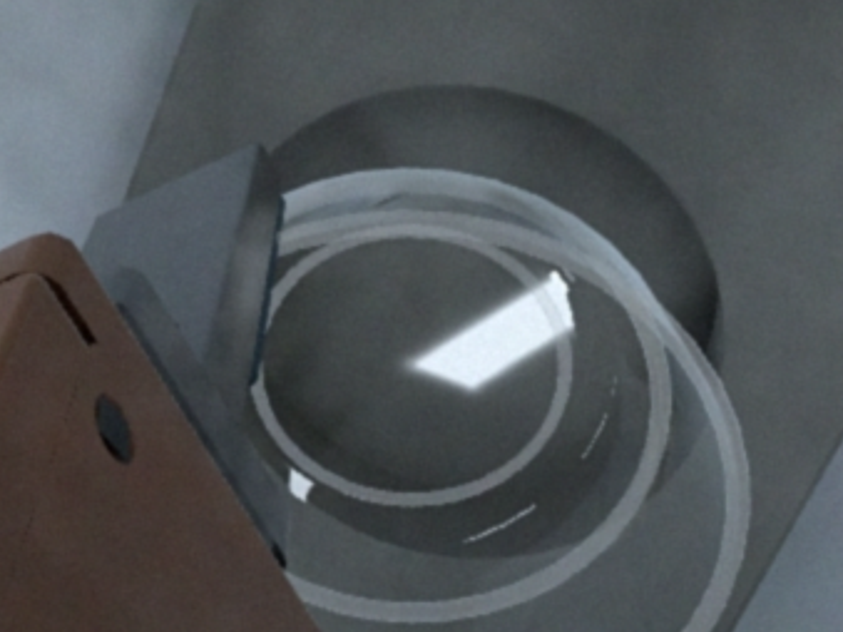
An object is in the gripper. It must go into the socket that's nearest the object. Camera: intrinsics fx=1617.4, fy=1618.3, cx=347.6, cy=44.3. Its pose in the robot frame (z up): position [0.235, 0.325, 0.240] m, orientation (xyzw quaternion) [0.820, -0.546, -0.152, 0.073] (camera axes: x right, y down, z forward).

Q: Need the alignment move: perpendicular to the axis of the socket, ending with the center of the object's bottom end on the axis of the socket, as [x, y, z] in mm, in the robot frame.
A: [2.8, -5.2, 0.0]
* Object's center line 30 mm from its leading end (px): [409, 491]
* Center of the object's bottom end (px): [409, 363]

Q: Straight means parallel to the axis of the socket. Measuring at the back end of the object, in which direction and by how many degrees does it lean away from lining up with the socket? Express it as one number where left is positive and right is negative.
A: -8°
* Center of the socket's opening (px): [457, 332]

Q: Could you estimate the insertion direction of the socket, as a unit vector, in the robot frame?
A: [0.00, 0.00, -1.00]
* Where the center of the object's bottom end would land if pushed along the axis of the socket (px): [418, 333]

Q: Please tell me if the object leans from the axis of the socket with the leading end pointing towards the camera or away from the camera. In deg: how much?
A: Towards, 2 degrees

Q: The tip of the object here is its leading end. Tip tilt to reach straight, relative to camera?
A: 2° away from the camera.
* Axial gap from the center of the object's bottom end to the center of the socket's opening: 9.5 mm

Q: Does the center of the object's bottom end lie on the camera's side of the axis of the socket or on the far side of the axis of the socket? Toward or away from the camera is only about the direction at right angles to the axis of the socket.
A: Far side

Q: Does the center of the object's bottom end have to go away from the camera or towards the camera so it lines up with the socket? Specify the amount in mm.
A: Towards, 1.9 mm

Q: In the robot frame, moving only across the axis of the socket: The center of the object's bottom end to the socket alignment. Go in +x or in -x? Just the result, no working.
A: +x

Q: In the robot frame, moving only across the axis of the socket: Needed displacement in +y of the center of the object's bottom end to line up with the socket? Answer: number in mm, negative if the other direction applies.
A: -5.2
